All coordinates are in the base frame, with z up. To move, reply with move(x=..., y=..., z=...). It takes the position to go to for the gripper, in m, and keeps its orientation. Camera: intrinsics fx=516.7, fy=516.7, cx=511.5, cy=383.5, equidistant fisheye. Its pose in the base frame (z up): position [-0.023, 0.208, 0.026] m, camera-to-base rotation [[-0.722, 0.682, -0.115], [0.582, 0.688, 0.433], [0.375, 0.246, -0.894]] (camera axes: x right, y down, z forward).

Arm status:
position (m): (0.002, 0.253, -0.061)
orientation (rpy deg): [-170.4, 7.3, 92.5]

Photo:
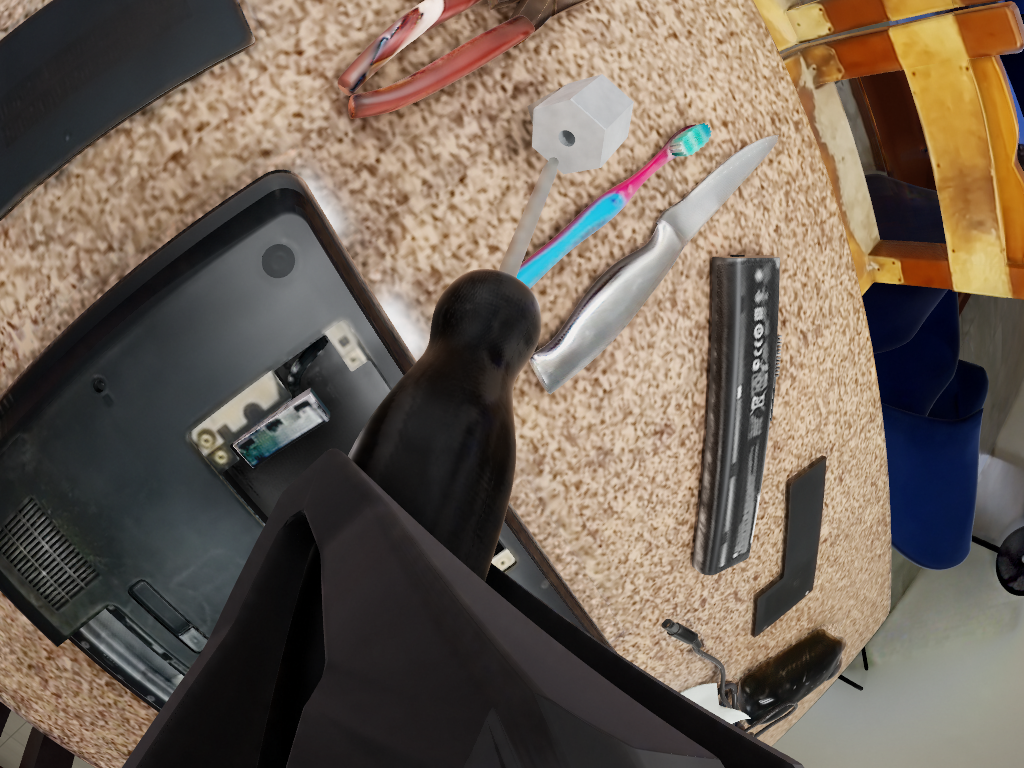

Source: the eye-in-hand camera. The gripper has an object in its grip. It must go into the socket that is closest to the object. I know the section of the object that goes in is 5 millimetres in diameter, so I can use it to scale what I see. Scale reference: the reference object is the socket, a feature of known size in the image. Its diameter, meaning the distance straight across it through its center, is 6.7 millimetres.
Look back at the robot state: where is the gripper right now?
(0.002, 0.253, -0.061)
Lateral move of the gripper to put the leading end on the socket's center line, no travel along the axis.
move(x=-0.001, y=0.249, z=-0.055)
